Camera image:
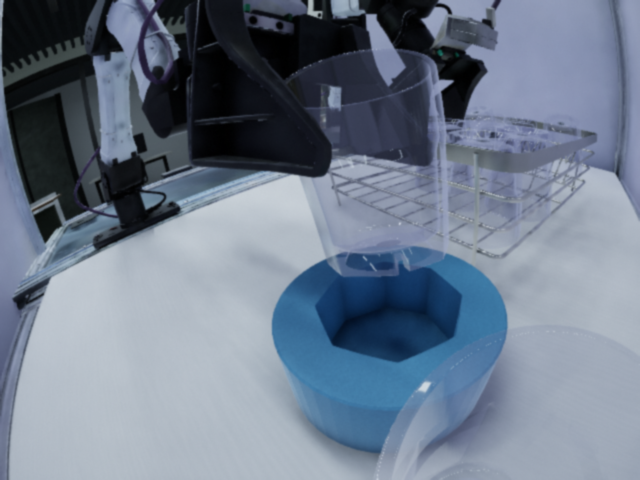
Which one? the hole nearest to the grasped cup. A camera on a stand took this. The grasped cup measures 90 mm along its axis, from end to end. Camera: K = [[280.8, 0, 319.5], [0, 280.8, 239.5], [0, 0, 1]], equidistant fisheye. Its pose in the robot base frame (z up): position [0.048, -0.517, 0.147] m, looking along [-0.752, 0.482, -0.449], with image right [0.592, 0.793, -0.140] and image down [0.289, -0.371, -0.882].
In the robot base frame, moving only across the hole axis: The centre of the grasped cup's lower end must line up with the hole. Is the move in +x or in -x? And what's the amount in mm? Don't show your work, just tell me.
+x, 11.0 mm
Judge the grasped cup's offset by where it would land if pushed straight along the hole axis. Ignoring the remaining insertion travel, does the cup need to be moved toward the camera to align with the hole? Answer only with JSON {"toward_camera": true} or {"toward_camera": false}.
{"toward_camera": true}
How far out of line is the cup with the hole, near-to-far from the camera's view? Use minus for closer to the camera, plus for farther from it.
+16.1 mm
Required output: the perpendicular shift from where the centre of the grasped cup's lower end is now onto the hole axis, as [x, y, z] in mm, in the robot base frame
[11.0, -11.8, 0.0]
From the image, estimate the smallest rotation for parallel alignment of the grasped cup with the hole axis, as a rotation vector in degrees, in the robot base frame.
[6, 14, 0]
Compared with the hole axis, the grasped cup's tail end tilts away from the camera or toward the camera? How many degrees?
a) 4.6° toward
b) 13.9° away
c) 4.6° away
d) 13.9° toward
b
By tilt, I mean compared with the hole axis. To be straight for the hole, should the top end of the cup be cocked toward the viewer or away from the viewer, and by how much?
Toward the viewer, 13.9°
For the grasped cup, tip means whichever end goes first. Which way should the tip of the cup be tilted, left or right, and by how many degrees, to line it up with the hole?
Left, 6.7 degrees
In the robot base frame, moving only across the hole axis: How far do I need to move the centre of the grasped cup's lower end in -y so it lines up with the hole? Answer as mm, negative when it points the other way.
11.8
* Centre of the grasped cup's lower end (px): (388, 254)
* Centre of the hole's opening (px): (389, 302)
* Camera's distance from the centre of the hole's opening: 14.7 cm
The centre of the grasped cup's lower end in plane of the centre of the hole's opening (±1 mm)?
No
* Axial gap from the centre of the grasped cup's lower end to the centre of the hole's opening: 19.2 mm
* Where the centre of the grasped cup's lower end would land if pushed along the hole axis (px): (389, 283)
